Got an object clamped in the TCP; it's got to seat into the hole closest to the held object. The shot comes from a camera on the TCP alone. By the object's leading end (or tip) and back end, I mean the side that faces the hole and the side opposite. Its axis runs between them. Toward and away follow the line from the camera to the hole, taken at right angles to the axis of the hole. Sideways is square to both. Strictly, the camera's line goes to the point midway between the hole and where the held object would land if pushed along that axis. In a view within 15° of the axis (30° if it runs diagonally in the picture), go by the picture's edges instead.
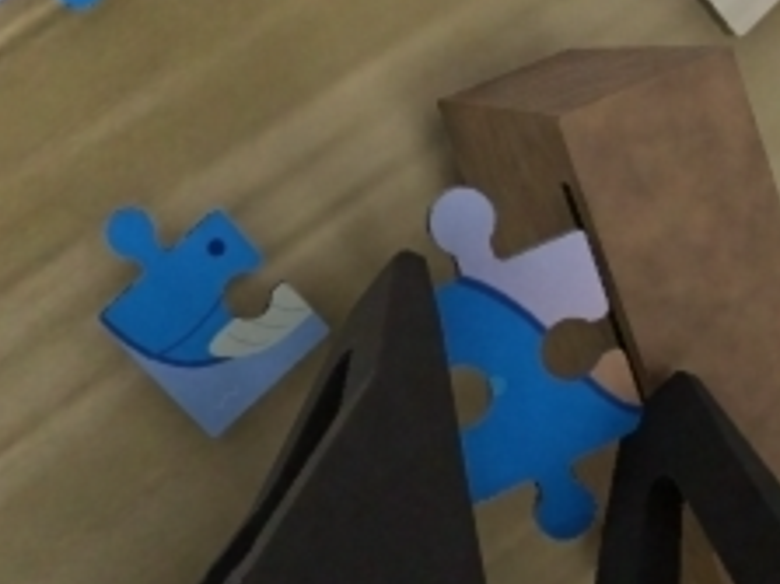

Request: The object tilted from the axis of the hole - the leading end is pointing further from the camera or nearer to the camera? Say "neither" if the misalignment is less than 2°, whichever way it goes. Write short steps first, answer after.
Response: If it were straight, the object would be seen about 74° from end-on
It's seen about 73° from end-on
Its back end leans 74 - 73 = 1° nearer to the camera, so its leading end points further from the camera
So: neither
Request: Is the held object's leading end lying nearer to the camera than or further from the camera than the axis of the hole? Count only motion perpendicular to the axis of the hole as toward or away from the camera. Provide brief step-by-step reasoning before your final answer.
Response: Leading end at (612, 327), hole at (625, 353)
Gap along the axis ≈ 2.9 mm
Pushed straight in, it lands at (631, 318)
Its miss has a component of 20.6 px nearer to the camera
Scale that way ≈ 2.03 px/mm
Offset = 20.6 / 2.03 = 10.1 mm
So: Nearer
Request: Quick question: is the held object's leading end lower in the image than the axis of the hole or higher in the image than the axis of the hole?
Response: Higher
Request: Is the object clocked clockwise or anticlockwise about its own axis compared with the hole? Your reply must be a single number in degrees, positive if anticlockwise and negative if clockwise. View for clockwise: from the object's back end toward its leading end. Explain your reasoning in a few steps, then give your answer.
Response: Across its leading end, its midline runs from (579, 227) to (644, 422)
Matched to the hole, that would run from (579, 227) to (644, 422)
So it's rolled about 0°
So: 0
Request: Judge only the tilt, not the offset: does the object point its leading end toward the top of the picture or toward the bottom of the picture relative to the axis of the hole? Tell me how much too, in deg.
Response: 1° down
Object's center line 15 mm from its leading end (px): (514, 371)
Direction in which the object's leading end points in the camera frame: [0.88, -0.32, 0.35]
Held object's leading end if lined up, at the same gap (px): (607, 362)
